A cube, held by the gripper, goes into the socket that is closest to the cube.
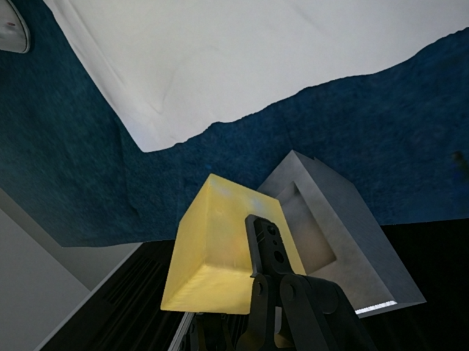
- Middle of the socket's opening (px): (281, 235)
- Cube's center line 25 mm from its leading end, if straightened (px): (240, 250)
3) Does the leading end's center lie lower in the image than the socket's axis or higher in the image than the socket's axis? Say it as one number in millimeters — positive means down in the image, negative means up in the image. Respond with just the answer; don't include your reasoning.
18.2
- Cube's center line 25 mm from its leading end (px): (240, 248)
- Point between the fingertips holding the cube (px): (232, 245)
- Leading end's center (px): (264, 253)
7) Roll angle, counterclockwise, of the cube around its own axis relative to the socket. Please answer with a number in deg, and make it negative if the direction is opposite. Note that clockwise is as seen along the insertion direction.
2
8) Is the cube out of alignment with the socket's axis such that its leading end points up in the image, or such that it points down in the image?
Down
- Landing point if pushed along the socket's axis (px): (277, 255)
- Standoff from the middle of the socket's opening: 15.8 mm
